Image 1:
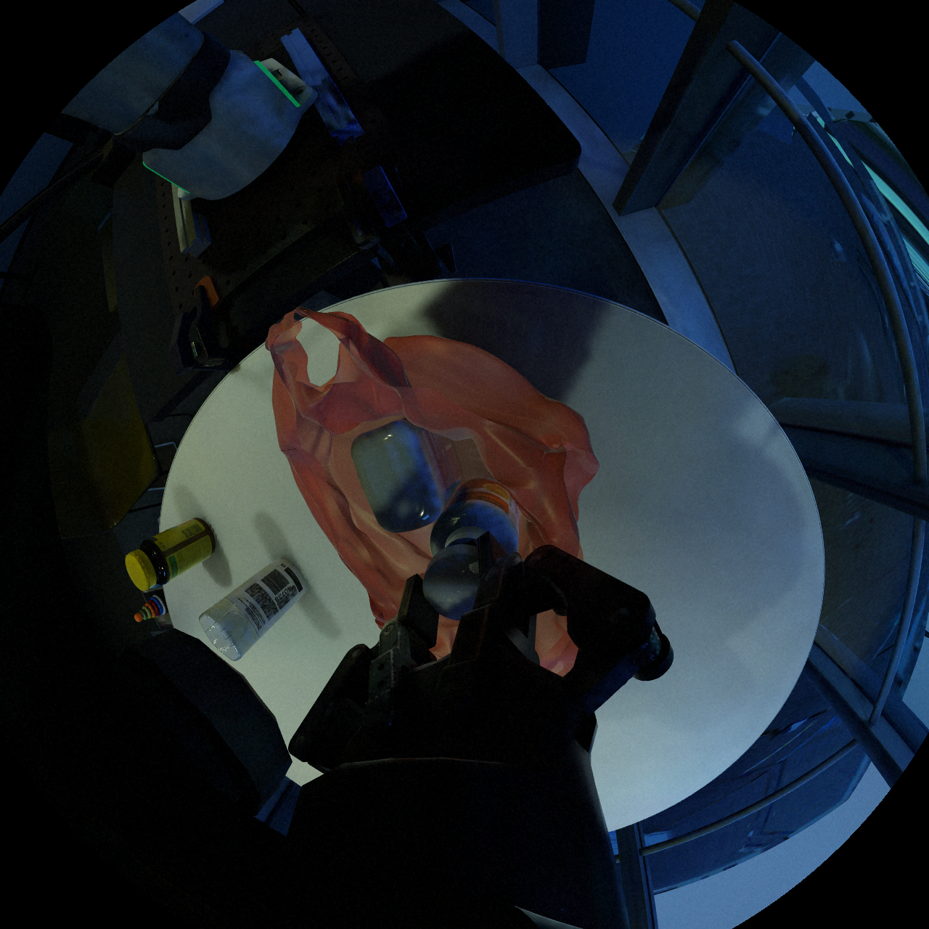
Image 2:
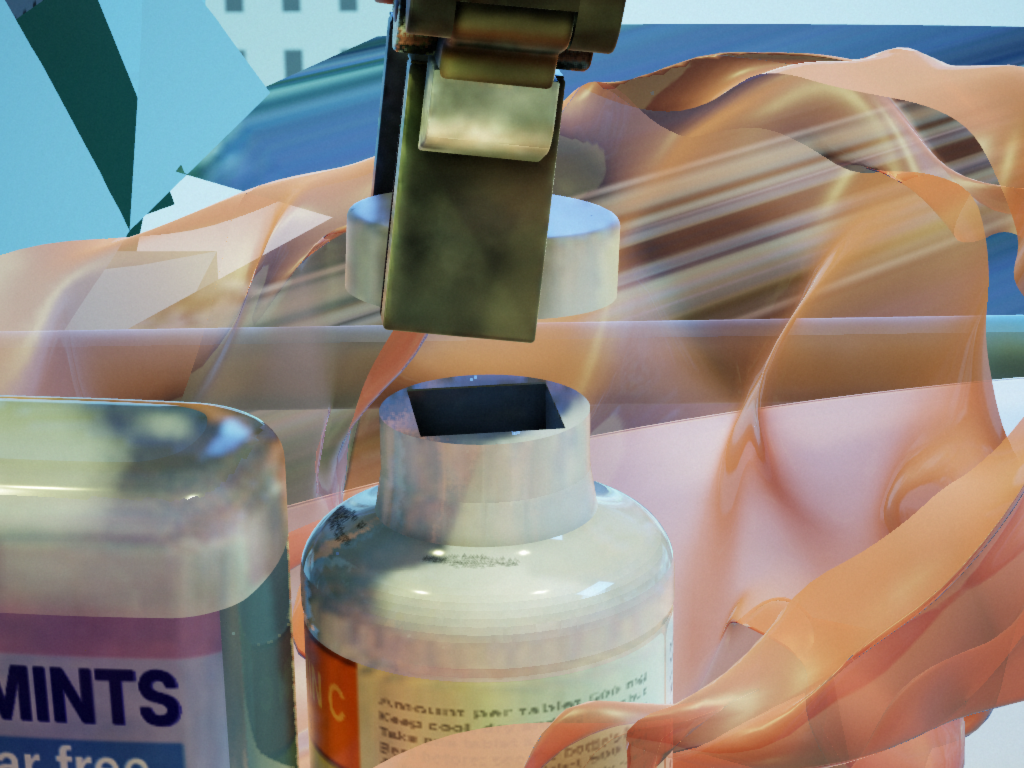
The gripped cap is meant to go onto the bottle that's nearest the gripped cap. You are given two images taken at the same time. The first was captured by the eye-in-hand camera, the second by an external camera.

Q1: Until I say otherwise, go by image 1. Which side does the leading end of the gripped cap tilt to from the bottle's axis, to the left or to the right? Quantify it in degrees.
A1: left, 5°
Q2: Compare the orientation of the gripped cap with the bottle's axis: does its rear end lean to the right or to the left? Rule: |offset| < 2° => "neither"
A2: right
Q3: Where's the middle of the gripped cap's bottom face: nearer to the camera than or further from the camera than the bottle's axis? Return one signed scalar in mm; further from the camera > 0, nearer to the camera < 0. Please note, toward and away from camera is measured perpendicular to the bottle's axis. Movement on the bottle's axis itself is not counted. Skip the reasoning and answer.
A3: -0.1
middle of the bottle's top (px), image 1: (468, 562)
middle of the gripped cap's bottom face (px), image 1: (463, 578)
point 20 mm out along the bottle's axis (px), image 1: (463, 580)
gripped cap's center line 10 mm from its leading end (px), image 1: (462, 588)
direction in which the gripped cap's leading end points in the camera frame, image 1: [0.05, -0.21, 0.98]
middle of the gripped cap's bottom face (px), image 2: (481, 289)
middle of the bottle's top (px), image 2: (484, 408)
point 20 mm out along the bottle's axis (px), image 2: (482, 278)
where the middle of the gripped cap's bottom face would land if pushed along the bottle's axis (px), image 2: (483, 408)
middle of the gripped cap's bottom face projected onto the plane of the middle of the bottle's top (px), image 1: (468, 562)
